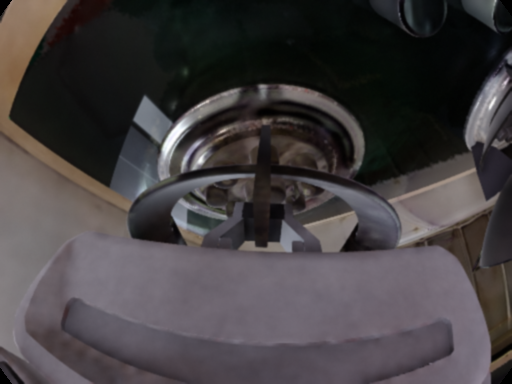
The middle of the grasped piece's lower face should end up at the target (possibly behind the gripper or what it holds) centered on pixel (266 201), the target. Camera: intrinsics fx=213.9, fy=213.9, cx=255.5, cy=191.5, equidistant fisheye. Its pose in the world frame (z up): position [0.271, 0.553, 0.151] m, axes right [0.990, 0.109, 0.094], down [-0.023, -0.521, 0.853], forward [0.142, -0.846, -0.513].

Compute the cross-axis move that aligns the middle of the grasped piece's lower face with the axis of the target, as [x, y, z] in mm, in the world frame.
[5.1, 0.7, 0.0]
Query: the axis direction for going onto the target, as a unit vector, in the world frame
[0.00, 0.00, -1.00]
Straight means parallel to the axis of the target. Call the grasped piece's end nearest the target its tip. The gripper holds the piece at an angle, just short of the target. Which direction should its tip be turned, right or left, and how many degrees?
Left, 8 degrees
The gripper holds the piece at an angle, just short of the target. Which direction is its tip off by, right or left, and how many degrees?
Right, 8 degrees
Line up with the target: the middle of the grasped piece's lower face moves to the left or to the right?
right
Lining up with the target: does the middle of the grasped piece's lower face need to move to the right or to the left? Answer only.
right
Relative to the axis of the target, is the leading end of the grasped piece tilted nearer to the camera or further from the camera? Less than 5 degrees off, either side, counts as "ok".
further
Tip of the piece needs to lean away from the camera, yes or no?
No
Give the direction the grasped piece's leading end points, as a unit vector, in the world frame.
[0.16, -0.12, -0.98]
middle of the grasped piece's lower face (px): [264, 220]
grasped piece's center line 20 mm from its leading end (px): [263, 238]
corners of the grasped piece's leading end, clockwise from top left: [159, 214], [266, 119], [369, 222], [263, 261]
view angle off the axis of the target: 62 degrees
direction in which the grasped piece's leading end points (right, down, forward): [0.06, -0.77, 0.63]
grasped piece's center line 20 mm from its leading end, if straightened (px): [266, 239]
